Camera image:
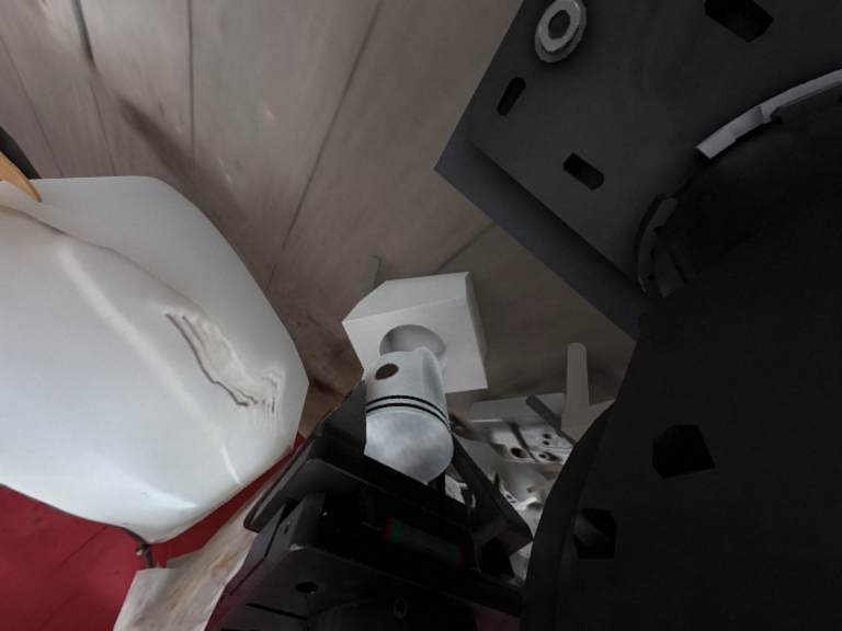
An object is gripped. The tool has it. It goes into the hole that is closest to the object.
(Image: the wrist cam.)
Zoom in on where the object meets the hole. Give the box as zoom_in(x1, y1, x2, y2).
zoom_in(310, 270, 570, 530)
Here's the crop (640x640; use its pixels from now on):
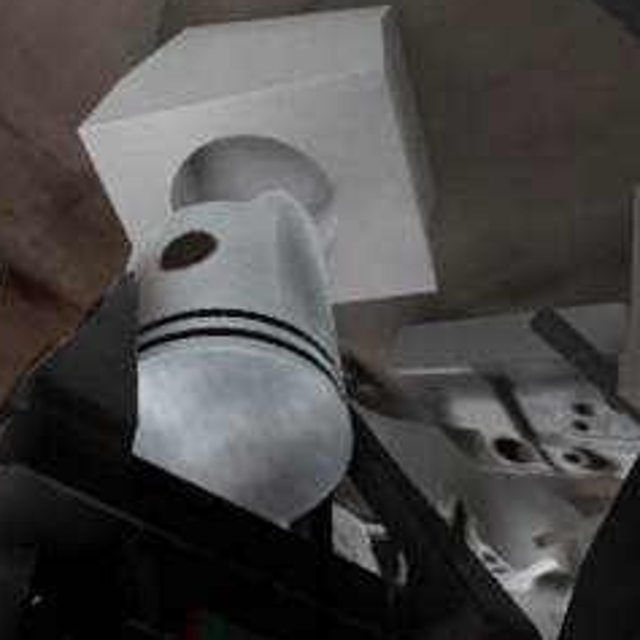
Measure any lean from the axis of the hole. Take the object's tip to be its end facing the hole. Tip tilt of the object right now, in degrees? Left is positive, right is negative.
+8°
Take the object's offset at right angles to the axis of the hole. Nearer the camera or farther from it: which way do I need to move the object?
Farther from it.
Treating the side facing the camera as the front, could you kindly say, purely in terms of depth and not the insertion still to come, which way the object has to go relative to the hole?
Toward the back
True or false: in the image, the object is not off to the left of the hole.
False
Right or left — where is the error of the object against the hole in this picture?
Left
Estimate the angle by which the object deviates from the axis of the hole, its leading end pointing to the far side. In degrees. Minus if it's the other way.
6
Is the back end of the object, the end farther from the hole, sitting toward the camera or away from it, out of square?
Toward the camera
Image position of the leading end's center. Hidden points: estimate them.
(228,255)
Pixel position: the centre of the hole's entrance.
(253,208)
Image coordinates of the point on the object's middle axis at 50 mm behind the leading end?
(221,368)
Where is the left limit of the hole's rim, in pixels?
(171,185)
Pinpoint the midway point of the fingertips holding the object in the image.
(224,349)
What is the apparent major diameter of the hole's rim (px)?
169 px
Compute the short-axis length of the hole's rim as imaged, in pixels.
136 px
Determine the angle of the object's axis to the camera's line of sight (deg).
37°
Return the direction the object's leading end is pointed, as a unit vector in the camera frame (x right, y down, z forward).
[-0.03, -0.41, 0.91]
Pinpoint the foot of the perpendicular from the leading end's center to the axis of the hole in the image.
(236,271)
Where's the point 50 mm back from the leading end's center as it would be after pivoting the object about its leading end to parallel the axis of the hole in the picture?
(193,374)
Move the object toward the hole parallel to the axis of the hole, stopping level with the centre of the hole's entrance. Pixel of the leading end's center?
(246,194)
